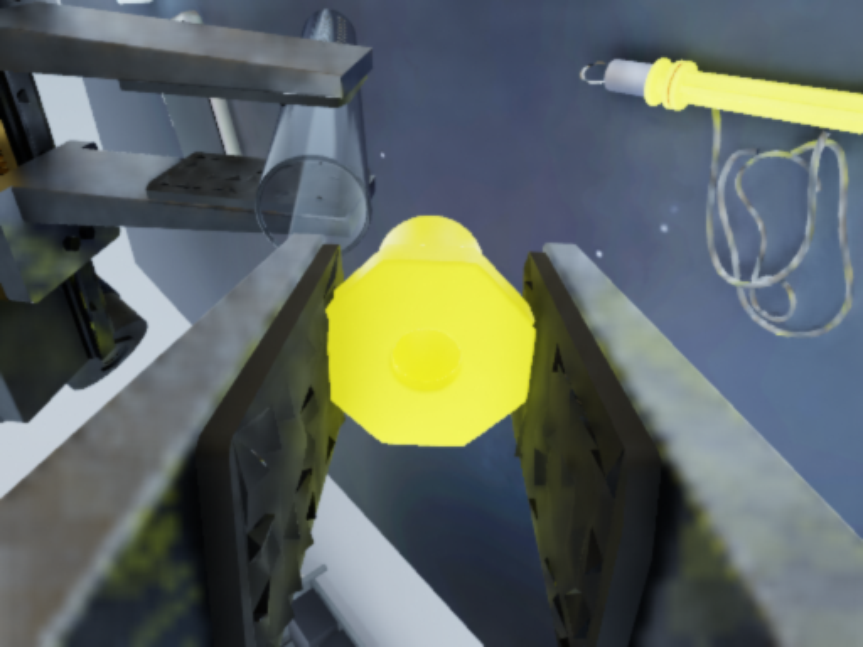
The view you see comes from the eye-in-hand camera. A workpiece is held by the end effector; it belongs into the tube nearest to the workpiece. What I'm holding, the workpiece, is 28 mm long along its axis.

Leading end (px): (430, 266)
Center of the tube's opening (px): (314, 211)
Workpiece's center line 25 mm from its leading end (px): (426, 346)
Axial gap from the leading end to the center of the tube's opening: 14.6 mm
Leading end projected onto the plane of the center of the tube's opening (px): (420, 223)
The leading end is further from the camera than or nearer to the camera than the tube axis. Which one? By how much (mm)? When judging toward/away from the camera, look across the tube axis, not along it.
Further, 3.3 mm
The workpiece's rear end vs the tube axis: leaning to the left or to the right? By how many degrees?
Left, 7 degrees
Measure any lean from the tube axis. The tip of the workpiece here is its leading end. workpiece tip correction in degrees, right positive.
-7
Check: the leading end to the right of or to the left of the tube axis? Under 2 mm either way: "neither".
Right
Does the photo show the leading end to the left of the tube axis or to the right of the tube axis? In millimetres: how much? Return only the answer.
Right, 17.4 mm
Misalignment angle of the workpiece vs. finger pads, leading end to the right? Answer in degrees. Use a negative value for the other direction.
0
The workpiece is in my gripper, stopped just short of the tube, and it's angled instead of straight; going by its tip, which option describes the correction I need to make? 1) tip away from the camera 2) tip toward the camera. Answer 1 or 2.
2
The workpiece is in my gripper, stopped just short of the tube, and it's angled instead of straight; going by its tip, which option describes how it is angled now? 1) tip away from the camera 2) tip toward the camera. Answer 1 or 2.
1
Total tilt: 11 degrees
